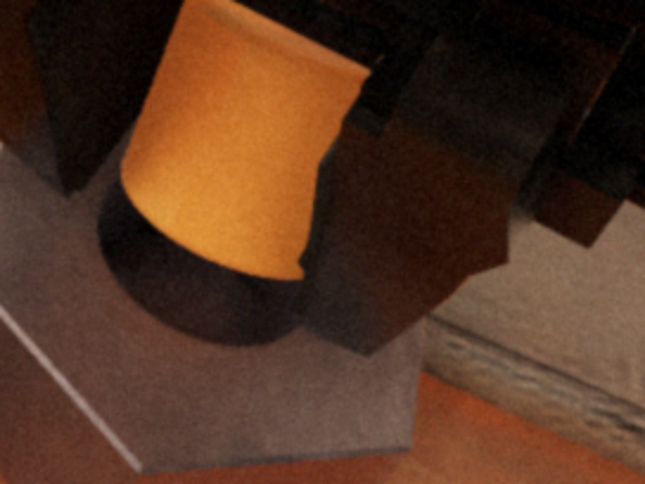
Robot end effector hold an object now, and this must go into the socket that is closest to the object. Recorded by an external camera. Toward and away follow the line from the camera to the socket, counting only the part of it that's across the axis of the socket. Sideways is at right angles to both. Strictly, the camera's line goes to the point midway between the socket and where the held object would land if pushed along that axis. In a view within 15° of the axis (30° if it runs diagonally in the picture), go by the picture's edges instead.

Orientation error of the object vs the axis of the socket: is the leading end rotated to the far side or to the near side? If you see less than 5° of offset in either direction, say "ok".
near side
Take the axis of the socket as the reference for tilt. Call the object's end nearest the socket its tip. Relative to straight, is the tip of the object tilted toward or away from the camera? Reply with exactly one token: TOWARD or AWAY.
TOWARD
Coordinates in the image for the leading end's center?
(227, 213)
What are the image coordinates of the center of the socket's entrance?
(208, 247)
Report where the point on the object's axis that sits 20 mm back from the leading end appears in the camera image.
(292, 63)
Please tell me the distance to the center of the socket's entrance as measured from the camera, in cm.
14.5 cm
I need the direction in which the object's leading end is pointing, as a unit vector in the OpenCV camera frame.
[-0.31, 0.86, 0.40]
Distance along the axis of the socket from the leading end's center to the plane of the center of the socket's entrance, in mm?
6.1 mm
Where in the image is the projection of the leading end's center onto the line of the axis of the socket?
(226, 215)
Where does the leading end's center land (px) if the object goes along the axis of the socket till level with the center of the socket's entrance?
(210, 245)
